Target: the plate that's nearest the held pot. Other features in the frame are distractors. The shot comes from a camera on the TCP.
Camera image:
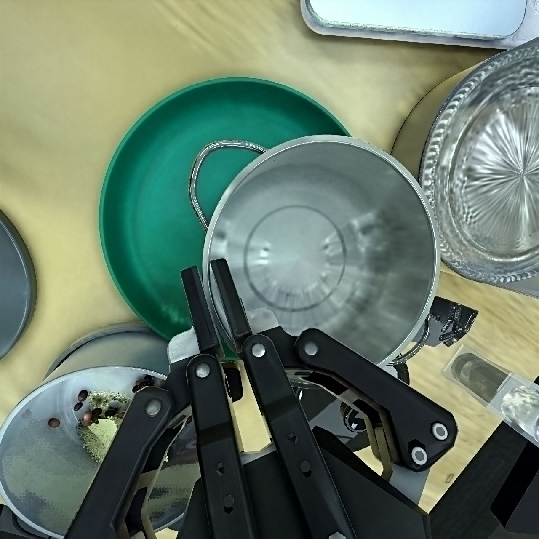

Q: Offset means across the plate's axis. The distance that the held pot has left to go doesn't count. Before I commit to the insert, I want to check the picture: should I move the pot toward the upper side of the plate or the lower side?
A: Move it toward the upper side in the picture.
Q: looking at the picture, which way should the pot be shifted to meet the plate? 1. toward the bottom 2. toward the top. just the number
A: 2
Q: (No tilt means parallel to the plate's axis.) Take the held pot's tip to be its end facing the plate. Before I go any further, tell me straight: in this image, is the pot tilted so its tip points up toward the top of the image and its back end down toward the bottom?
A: No
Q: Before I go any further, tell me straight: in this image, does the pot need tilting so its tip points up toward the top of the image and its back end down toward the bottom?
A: Yes
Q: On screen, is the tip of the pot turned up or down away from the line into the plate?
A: down
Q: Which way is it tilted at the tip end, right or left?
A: left
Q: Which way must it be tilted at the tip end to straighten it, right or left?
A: right
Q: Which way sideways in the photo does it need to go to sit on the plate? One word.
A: left
